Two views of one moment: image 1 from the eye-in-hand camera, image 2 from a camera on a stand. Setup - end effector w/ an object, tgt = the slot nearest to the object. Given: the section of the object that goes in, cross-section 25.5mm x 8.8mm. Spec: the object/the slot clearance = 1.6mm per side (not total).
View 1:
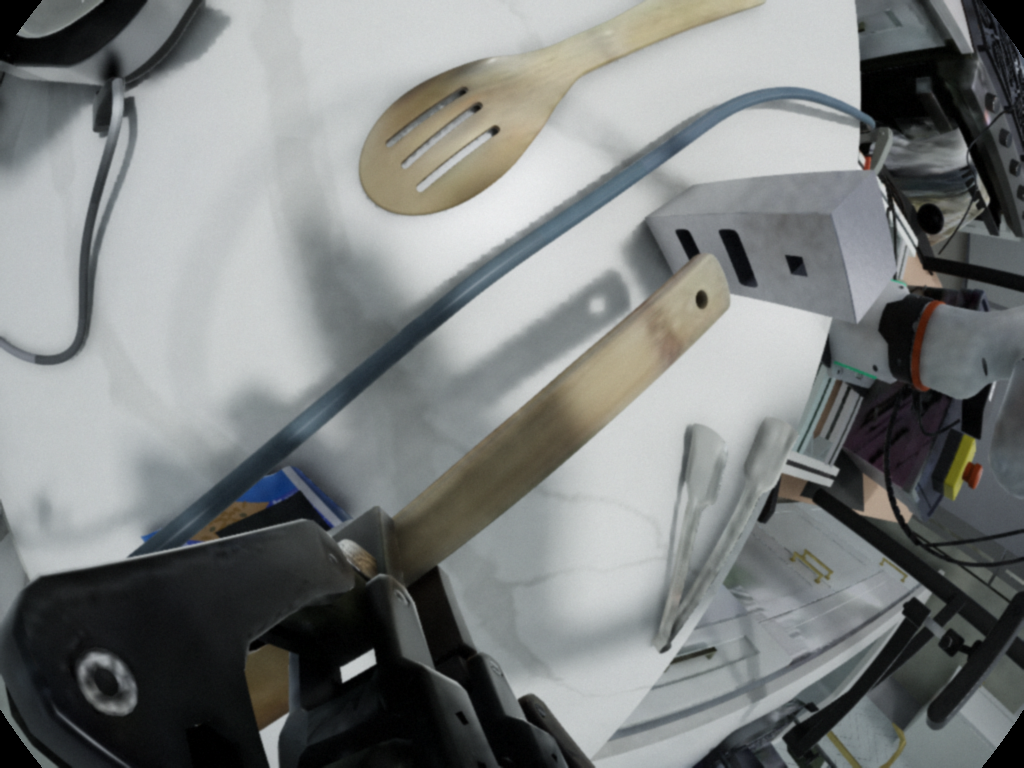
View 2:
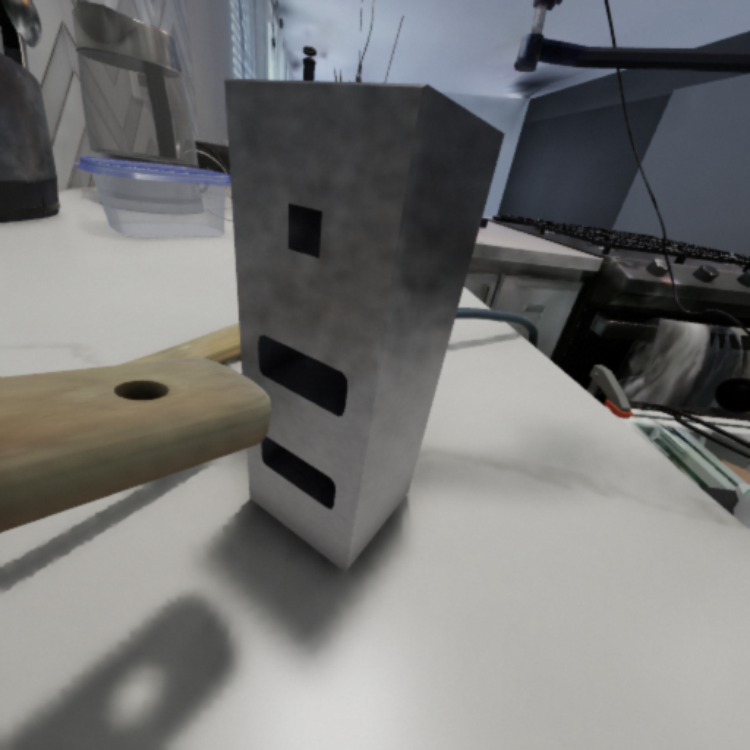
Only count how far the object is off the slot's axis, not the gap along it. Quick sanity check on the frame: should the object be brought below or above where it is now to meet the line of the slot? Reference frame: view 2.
Below

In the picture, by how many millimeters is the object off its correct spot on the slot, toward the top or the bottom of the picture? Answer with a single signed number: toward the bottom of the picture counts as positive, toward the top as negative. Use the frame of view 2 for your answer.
-1.6 mm

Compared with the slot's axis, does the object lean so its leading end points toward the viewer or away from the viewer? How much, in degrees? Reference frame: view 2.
Away, 5 degrees

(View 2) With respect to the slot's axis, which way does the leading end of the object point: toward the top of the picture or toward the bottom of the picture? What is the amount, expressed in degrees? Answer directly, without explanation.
Down, 12 degrees

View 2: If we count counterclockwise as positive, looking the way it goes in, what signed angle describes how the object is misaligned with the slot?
2°

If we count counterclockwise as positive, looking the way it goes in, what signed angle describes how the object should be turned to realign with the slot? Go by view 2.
-2°
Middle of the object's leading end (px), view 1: [718, 275]
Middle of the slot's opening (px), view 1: [738, 258]
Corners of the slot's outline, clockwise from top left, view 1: [717, 229], [736, 229], [759, 288], [740, 285]
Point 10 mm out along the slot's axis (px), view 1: [724, 270]
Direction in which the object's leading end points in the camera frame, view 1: [0.76, -0.61, 0.23]
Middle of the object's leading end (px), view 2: [245, 392]
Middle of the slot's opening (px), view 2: [299, 374]
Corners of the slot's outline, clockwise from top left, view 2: [257, 331], [349, 375], [344, 419], [259, 373]
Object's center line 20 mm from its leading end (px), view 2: [137, 414]
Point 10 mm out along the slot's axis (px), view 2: [266, 390]
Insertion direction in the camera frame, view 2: [0.55, -0.35, 0.76]
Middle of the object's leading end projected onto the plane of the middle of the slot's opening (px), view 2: [296, 368]
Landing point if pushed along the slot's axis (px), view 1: [740, 257]

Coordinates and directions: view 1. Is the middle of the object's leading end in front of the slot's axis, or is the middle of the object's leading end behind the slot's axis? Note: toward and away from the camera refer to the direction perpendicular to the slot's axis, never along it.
In front

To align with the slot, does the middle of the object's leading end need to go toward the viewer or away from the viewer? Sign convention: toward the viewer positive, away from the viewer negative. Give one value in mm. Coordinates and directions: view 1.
-1.6
